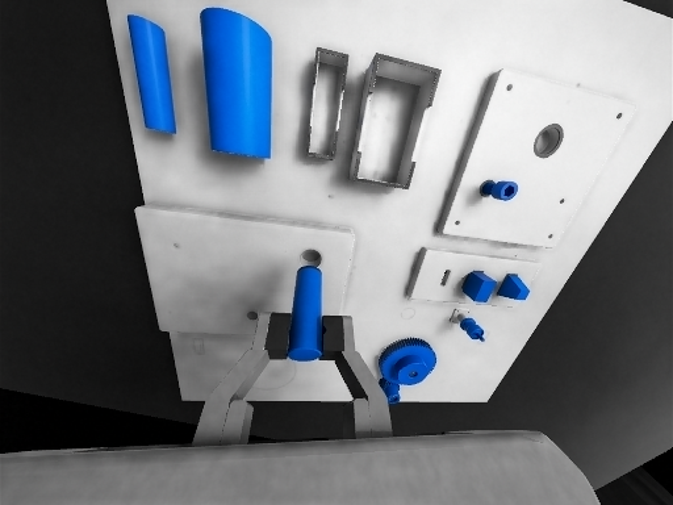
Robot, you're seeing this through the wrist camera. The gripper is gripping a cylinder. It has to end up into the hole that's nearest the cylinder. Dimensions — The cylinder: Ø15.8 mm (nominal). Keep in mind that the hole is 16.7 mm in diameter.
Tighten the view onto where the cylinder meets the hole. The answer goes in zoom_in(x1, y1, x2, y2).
zoom_in(210, 220, 400, 410)
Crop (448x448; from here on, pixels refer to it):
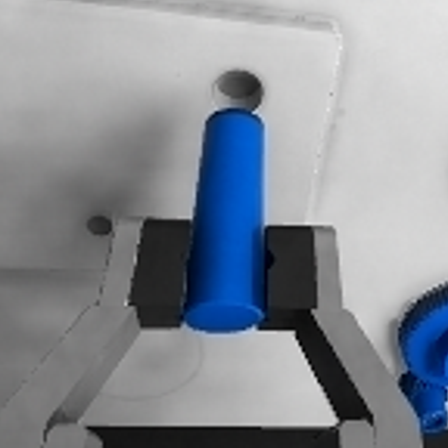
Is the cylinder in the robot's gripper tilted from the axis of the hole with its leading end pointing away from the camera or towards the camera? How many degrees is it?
towards, 21.1°
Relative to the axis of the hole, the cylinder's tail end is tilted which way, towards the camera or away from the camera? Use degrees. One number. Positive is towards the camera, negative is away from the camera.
-21.1
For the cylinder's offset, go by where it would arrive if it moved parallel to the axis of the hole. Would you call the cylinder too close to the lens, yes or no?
Yes
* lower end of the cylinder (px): x=234, y=126
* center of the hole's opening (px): x=237, y=93
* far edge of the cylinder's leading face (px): x=233, y=145
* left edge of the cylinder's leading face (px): x=204, y=125
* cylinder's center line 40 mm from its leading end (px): x=225, y=273
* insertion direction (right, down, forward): [-0.09, -0.39, 0.92]
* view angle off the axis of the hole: 24.7°
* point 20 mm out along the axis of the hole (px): x=235, y=121
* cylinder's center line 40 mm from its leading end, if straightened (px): x=228, y=226
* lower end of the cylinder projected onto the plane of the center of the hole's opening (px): x=237, y=80
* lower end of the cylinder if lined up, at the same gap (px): x=234, y=142
